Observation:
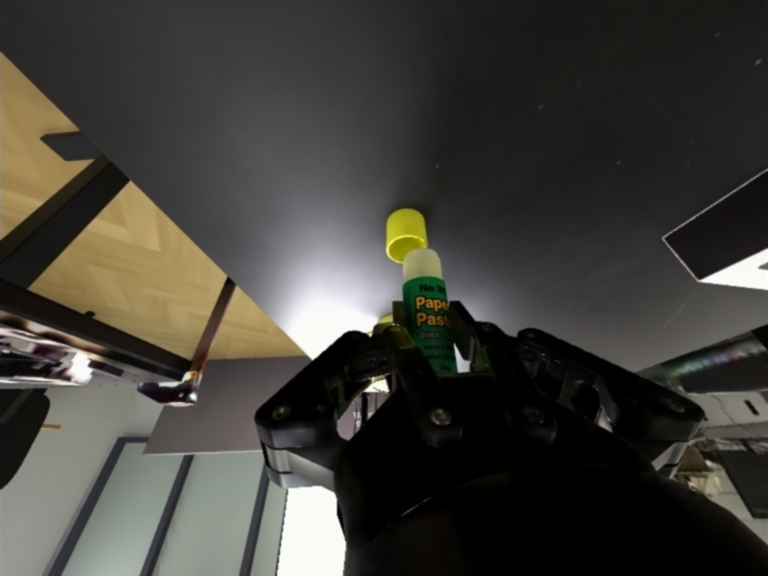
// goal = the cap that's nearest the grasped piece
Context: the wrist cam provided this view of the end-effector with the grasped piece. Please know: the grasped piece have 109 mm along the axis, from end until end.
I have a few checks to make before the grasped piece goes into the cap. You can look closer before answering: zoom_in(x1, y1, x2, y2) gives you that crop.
zoom_in(310, 170, 510, 370)
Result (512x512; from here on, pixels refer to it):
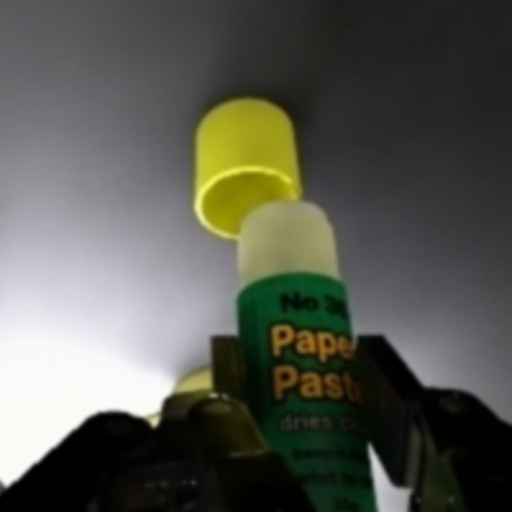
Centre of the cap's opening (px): x=248, y=205
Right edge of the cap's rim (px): x=297, y=201
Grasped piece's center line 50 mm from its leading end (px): x=299, y=387
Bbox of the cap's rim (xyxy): [201, 171, 297, 235]
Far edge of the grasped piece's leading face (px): x=284, y=246
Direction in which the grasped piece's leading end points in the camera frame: [-0.02, -0.89, 0.45]
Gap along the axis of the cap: 3.2 mm
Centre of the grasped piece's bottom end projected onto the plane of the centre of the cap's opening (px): x=282, y=215

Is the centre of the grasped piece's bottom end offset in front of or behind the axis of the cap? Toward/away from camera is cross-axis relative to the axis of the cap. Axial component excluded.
Behind

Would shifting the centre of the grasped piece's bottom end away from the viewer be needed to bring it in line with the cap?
No

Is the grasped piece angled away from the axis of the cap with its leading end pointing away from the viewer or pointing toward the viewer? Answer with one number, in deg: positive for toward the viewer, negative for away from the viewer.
6.6
